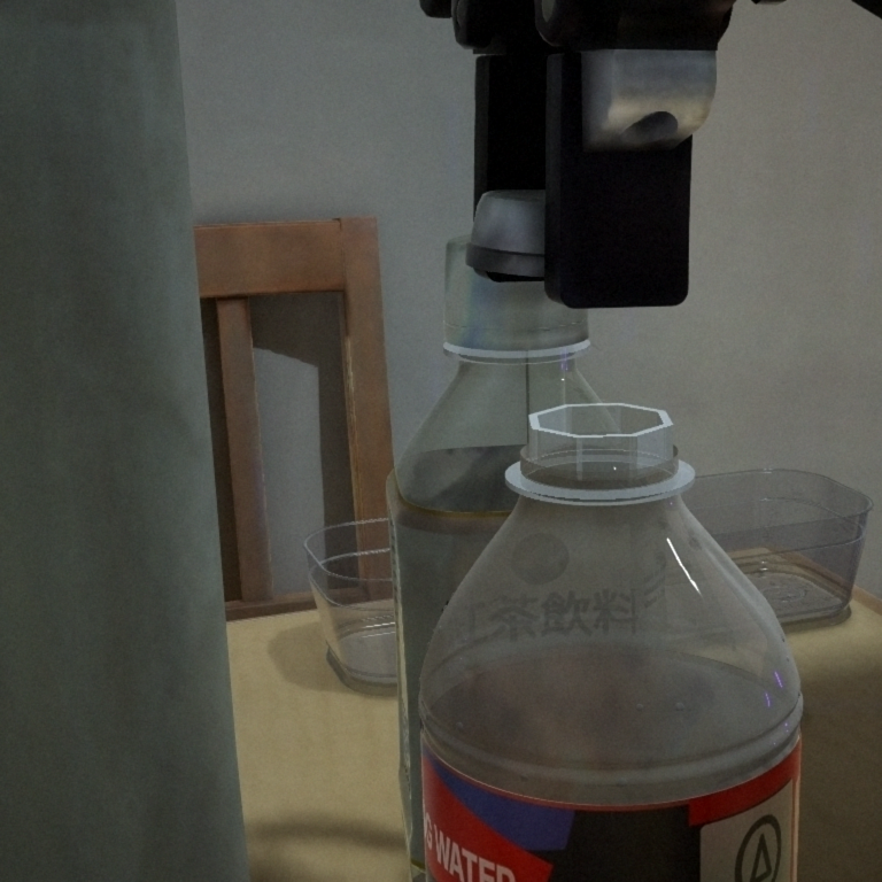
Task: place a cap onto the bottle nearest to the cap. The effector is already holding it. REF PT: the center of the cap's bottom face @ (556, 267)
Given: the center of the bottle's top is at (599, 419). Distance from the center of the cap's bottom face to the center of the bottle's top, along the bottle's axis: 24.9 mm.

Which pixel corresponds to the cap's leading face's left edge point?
(464, 263)
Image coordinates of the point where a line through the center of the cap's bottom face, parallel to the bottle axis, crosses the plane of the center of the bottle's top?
(559, 416)
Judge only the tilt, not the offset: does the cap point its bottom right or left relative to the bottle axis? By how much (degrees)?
left, 4°
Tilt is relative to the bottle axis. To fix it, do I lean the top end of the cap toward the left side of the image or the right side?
Left side
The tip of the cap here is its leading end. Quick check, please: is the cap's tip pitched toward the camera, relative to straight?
Yes
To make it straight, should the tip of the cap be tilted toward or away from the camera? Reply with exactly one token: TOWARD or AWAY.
AWAY
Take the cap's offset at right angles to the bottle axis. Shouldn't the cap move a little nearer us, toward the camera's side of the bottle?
Yes
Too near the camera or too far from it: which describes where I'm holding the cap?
Too far from it.
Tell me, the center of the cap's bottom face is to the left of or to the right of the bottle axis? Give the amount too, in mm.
left, 7 mm
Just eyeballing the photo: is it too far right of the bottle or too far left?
It's too far left.
